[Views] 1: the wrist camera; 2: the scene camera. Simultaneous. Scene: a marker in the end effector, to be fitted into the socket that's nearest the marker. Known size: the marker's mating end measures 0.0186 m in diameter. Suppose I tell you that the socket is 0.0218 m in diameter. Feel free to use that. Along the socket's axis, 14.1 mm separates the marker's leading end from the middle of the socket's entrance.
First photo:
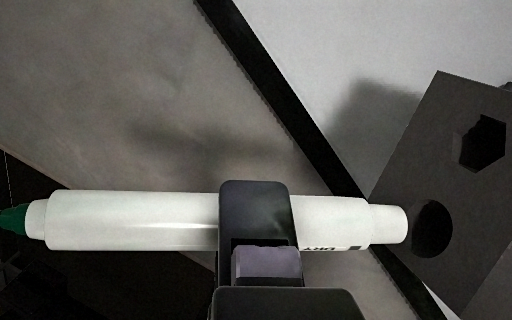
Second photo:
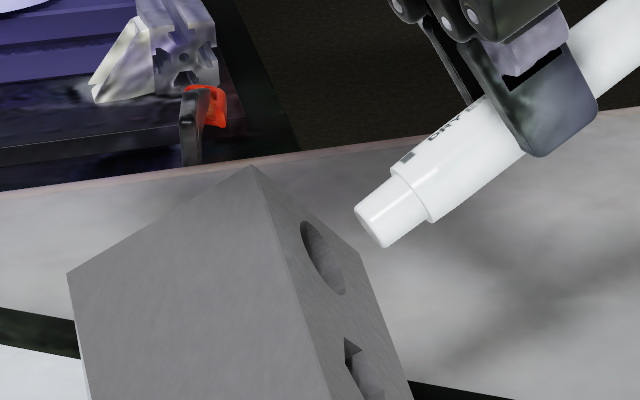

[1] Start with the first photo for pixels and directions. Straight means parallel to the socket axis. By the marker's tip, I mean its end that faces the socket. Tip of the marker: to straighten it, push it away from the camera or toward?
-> Away

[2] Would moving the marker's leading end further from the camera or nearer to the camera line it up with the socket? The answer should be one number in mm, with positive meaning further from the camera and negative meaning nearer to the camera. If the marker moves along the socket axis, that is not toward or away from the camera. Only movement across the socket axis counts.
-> 0.2

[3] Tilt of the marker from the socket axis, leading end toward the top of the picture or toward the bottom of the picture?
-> Up

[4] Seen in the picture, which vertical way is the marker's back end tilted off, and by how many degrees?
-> Down, 11.4°
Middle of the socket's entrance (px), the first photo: (425, 228)
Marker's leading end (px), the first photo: (399, 224)
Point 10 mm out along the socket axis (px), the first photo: (406, 223)
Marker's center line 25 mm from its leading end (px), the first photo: (331, 223)
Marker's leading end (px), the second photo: (367, 229)
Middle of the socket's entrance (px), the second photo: (323, 257)
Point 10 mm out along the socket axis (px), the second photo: (356, 239)
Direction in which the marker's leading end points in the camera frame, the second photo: [-0.79, 0.60, -0.09]
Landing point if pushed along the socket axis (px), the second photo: (321, 255)
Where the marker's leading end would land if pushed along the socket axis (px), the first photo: (425, 230)
